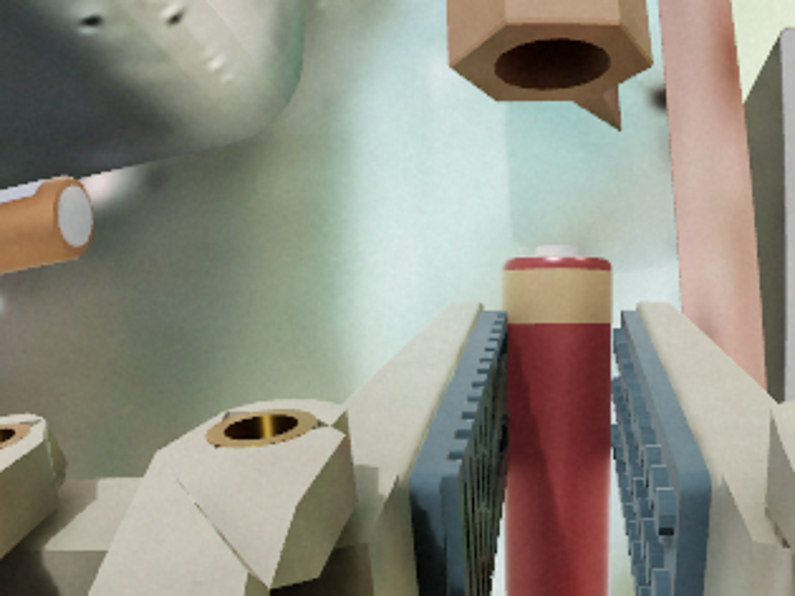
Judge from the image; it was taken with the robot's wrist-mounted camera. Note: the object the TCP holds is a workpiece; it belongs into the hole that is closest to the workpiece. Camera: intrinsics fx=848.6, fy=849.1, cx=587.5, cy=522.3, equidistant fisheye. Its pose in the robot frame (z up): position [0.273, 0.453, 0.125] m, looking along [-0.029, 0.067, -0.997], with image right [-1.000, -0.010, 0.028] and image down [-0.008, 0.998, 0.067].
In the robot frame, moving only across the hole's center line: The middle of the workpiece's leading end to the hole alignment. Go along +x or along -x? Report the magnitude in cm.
0.09 cm -x
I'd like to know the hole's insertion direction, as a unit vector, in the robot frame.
[0.08, -1.00, 0.00]
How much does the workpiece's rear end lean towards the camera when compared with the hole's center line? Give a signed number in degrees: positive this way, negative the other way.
-10
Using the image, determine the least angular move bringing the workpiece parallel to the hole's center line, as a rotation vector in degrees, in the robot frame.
[10, 1, 4]
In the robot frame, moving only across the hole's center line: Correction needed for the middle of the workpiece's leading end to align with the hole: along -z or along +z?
+z
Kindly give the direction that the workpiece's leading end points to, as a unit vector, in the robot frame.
[0.01, -0.98, 0.17]
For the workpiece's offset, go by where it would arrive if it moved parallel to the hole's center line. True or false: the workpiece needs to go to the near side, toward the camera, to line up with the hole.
True
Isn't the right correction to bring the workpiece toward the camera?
Yes
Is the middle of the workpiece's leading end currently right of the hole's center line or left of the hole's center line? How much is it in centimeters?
0.10 cm left
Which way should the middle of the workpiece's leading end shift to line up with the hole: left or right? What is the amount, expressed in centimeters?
0.10 cm right
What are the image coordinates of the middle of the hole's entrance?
[552, 65]
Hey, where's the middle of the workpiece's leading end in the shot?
[556, 247]
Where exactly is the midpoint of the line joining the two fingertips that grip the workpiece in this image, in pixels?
[560, 388]
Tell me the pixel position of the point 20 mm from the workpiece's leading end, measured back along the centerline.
[556, 405]
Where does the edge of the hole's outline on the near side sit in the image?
[551, 38]
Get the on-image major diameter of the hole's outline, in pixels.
117
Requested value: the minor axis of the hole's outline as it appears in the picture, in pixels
51
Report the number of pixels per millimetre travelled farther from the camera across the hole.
3.4
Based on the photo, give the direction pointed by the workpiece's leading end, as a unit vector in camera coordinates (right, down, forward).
[0.00, -0.97, -0.24]
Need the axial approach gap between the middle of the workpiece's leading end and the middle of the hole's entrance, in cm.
2.37
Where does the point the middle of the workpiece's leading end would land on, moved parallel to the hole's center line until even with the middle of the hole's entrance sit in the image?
[545, 78]
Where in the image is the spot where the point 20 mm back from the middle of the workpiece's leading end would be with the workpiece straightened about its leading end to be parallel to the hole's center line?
[567, 405]
